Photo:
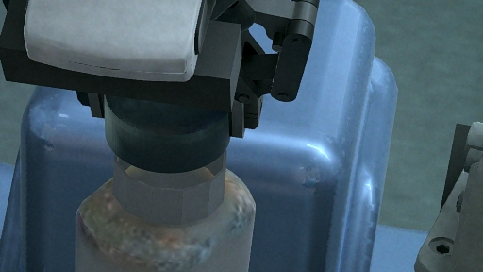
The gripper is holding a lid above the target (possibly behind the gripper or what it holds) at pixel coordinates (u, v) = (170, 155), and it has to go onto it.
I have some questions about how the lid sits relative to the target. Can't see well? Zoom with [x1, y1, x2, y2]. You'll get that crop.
[0, 20, 240, 260]
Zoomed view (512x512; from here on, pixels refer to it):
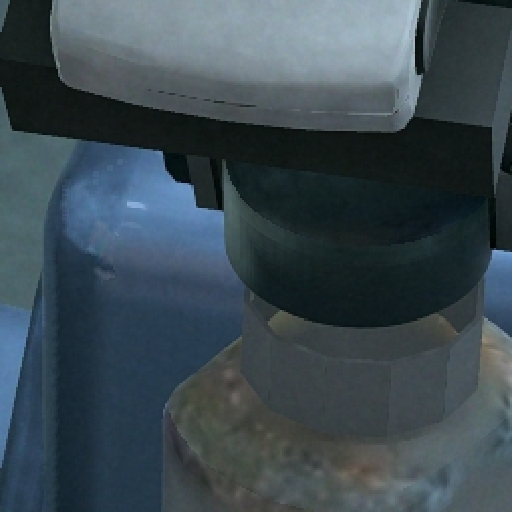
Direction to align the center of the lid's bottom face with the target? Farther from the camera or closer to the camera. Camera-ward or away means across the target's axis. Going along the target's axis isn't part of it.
closer
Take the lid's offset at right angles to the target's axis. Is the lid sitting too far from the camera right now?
Yes
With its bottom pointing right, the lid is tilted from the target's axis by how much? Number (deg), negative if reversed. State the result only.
+1.1
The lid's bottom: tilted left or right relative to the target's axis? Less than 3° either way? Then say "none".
none
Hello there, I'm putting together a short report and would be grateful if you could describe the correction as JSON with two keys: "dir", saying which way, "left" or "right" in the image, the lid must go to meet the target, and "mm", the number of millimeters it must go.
{"dir": "right", "mm": 2}
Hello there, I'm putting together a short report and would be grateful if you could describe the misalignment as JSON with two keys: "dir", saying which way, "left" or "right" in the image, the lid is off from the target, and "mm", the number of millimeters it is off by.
{"dir": "left", "mm": 2}
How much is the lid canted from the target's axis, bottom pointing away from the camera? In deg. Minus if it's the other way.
+4.3
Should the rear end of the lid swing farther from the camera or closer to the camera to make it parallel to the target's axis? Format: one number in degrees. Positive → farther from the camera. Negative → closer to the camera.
+4.3
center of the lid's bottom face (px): (358,238)
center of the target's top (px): (364,289)
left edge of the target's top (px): (242,282)
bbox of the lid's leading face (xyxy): [224, 153, 493, 328]
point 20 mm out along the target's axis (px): (368,217)
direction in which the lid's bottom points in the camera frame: [-0.05, 0.76, 0.65]
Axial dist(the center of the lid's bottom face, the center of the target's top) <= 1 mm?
no
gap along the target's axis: 6 mm
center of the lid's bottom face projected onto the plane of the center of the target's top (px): (357,261)
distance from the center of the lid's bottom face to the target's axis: 11 mm
